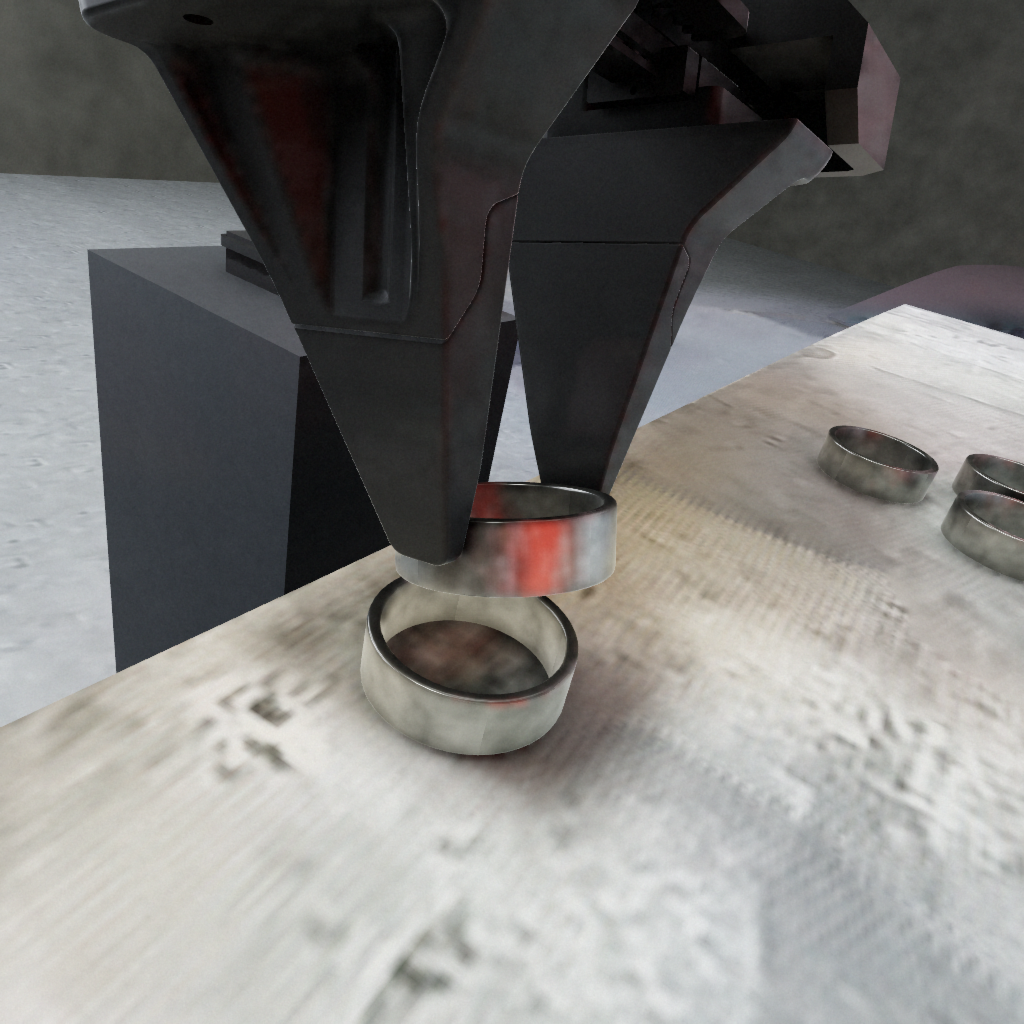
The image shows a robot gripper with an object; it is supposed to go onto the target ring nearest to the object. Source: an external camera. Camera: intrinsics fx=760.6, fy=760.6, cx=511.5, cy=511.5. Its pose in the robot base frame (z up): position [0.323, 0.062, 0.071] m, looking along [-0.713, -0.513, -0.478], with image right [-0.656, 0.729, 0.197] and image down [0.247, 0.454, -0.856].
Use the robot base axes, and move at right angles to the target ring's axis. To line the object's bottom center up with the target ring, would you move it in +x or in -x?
+x
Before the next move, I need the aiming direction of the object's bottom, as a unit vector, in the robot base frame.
[0.11, 0.34, -0.93]
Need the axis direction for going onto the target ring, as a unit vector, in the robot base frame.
[0.00, 0.00, -1.00]
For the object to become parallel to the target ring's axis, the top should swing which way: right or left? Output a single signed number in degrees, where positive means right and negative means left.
12.4
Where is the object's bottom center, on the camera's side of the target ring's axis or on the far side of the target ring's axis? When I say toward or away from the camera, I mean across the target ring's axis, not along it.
Far side
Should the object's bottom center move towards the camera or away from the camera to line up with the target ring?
Towards
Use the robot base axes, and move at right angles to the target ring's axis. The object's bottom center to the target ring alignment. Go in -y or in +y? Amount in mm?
0 mm
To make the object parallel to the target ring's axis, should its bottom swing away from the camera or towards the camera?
Away
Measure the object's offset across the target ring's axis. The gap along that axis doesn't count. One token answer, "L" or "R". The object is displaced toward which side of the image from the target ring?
R
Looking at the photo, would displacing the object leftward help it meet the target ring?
Yes
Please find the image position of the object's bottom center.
[505, 565]
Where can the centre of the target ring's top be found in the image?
[475, 625]
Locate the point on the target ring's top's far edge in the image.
[489, 568]
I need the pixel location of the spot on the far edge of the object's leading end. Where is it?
[516, 540]
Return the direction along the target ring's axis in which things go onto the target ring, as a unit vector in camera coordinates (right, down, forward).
[-0.20, 0.86, 0.48]
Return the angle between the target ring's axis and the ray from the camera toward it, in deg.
52.6°
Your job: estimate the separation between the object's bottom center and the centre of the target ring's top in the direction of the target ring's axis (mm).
11 mm
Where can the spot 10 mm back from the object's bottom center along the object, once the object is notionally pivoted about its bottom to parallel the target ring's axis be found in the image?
[516, 516]
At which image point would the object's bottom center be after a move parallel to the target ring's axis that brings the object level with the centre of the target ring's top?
[493, 617]
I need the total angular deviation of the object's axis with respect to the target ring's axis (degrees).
21.0°
